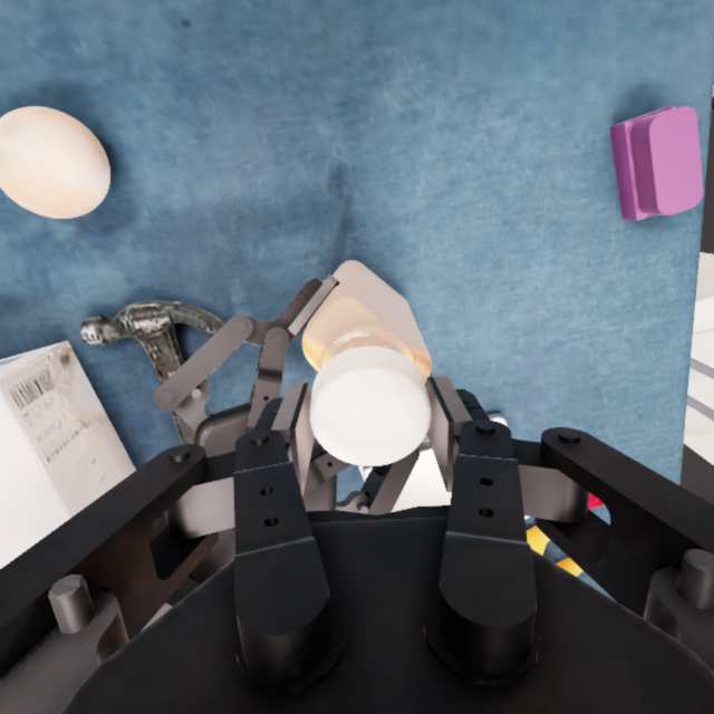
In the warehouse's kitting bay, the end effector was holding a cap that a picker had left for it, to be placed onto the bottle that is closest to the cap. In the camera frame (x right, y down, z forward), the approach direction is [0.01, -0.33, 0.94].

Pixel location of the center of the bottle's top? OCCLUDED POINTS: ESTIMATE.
(368,383)

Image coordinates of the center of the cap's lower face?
(369,395)

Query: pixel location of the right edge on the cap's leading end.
(426,393)

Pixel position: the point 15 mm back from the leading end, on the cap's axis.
(370,421)

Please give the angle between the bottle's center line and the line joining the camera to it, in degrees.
23 degrees

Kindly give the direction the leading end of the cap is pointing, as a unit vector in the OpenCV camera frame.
[-0.01, -0.50, 0.87]

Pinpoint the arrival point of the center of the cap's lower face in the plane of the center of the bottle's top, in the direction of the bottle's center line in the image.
(368,371)

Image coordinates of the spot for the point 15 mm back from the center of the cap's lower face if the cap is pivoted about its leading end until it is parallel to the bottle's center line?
(370,414)

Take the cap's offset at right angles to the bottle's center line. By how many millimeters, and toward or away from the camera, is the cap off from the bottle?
5.4 mm toward the camera.

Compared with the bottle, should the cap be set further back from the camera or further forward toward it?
Further back

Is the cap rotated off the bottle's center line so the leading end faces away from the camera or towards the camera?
towards

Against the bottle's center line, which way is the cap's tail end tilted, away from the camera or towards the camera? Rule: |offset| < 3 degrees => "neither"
away
